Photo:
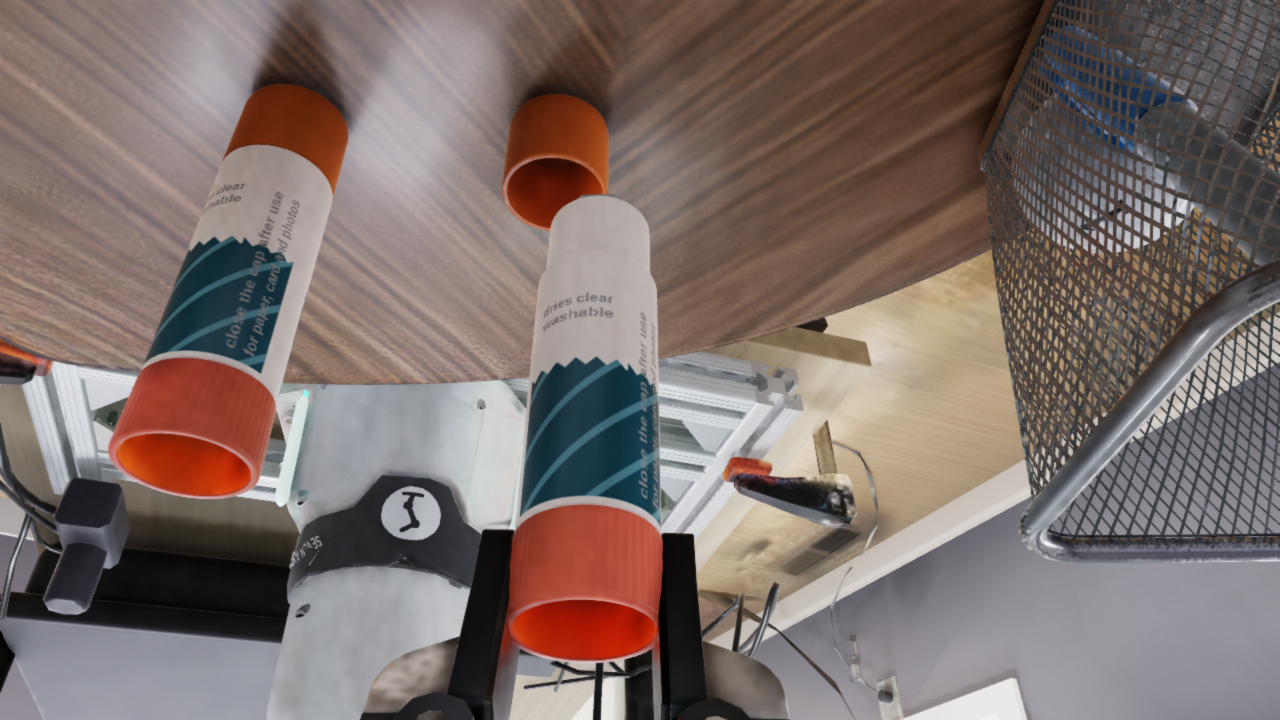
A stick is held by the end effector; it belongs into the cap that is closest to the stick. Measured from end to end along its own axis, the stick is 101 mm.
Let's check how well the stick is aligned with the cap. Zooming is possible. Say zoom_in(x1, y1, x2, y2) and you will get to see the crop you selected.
zoom_in(310, 50, 930, 670)
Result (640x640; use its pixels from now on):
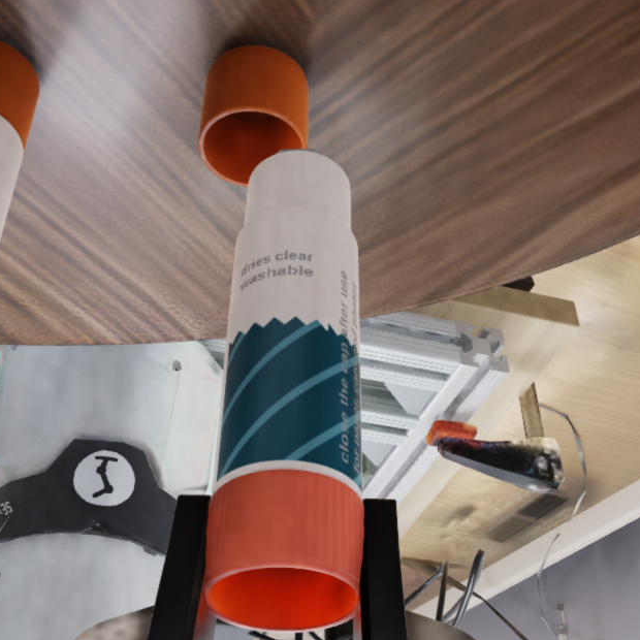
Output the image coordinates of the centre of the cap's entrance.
(253, 149)
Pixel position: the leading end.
(299, 178)
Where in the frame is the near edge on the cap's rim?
(253, 110)
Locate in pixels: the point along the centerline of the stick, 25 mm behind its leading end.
(296, 257)
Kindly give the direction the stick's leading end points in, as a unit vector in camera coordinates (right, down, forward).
[0.00, -0.77, 0.64]
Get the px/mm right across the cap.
4.2
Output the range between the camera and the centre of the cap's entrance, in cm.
23.1 cm
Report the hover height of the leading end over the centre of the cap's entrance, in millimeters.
12.4
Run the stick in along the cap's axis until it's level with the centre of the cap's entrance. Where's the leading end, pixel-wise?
(300, 141)
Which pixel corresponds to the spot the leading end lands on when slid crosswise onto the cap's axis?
(250, 186)
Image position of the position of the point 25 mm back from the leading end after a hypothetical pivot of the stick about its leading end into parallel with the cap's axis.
(297, 262)
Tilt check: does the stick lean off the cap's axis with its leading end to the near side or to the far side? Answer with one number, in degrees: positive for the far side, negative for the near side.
4
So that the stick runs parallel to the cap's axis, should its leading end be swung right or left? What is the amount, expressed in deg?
1° left
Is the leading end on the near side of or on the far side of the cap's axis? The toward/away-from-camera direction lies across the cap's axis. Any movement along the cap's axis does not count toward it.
Near side
